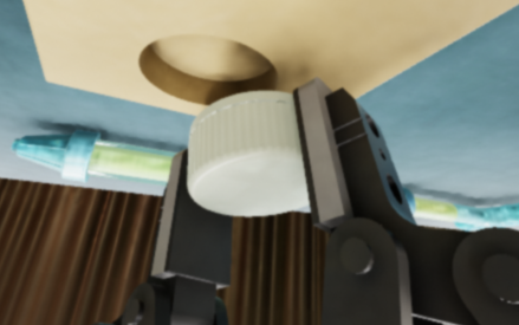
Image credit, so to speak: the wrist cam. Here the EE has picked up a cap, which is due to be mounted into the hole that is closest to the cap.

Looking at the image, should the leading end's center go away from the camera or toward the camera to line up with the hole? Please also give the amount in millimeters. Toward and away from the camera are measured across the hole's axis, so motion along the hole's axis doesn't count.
Toward, 3 mm

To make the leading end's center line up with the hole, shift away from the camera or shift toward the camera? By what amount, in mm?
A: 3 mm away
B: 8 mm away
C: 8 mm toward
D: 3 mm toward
D

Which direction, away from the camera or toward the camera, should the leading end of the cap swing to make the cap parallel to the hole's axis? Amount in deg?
Toward, 13.7°

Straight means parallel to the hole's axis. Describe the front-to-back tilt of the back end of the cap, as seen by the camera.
Leaning toward the camera

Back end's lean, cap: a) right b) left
a

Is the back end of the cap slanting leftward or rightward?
It slants rightward.

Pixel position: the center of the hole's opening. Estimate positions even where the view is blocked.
(210, 77)

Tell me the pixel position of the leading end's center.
(257, 133)

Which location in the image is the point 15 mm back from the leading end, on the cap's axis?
(262, 178)

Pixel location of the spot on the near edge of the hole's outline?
(208, 35)

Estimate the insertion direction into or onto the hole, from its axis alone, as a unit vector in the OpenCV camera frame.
[0.06, -0.88, 0.46]

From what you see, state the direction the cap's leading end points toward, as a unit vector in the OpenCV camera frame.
[-0.09, -0.76, 0.65]

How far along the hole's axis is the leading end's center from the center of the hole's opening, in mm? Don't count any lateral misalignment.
16 mm

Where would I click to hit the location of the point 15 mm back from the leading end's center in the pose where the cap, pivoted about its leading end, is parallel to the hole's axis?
(254, 182)

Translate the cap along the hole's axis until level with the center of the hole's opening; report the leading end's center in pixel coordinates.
(261, 87)
